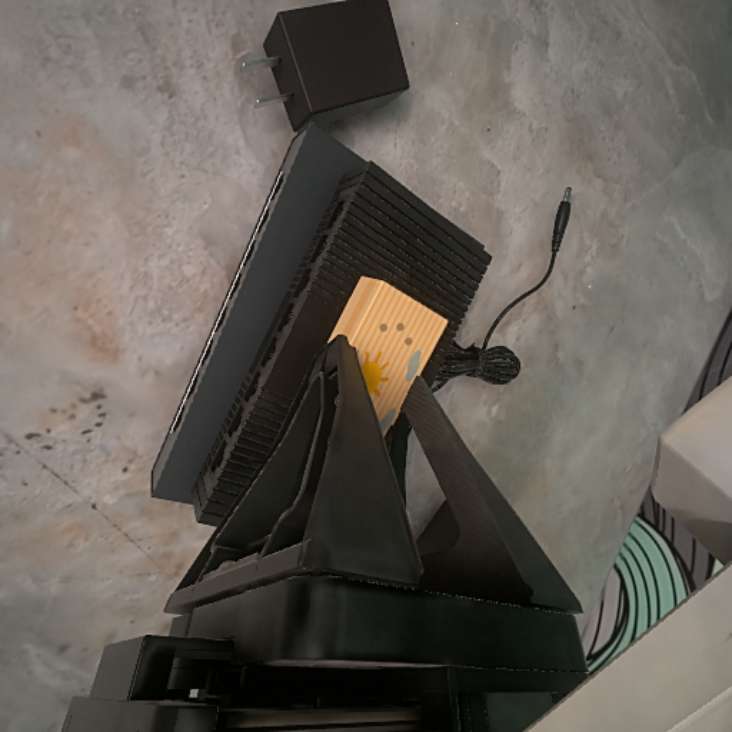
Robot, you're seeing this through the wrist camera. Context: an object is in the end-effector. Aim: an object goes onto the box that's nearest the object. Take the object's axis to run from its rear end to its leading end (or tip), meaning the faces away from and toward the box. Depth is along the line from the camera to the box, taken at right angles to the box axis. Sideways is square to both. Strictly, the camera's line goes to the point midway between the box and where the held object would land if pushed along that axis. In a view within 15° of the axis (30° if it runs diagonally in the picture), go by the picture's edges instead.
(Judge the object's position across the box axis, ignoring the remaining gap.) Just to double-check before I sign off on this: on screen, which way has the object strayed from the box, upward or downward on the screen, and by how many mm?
Upward, 1.2 mm
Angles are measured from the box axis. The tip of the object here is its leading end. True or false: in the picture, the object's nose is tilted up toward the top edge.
True
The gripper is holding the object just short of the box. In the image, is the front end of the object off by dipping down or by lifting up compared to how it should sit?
up
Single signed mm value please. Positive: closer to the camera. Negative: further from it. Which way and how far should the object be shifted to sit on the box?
-9.5
